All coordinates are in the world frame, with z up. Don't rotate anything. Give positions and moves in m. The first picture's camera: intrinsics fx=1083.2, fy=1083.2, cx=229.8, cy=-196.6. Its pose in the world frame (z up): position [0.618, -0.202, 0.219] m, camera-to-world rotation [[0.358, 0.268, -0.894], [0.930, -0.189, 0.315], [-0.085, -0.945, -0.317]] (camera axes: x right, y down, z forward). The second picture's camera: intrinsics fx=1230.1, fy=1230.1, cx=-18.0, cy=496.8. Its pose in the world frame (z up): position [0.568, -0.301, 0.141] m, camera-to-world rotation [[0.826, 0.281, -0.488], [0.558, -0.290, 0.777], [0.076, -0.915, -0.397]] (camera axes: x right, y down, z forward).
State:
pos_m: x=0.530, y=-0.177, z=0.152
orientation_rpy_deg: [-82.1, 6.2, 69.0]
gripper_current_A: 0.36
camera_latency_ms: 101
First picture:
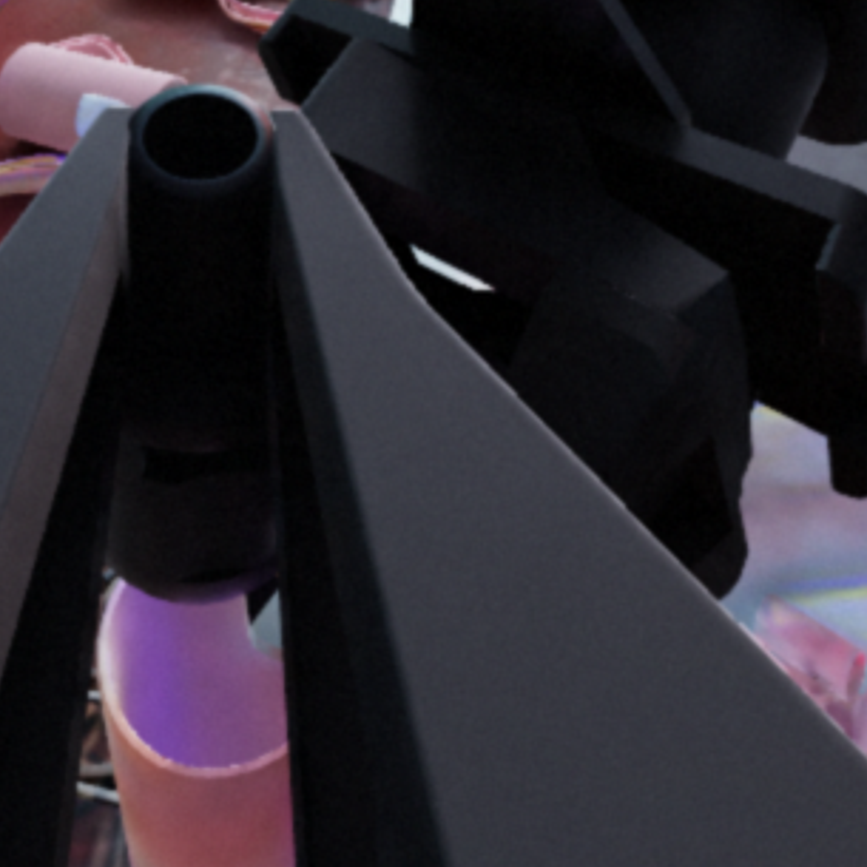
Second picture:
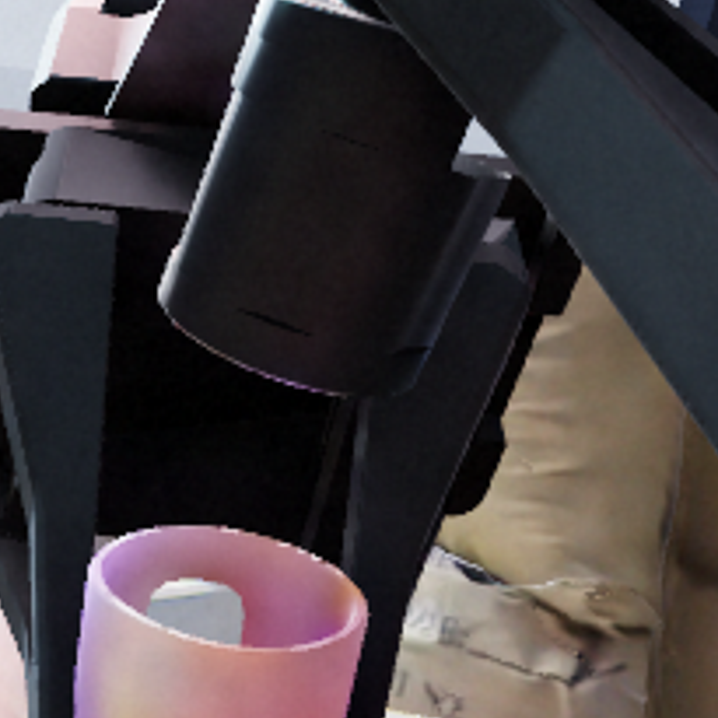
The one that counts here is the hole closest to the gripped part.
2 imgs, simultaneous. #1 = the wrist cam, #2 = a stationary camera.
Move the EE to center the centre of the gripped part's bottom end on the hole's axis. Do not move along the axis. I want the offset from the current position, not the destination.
x=-0.002, y=0.001, z=0.000
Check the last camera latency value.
101 ms
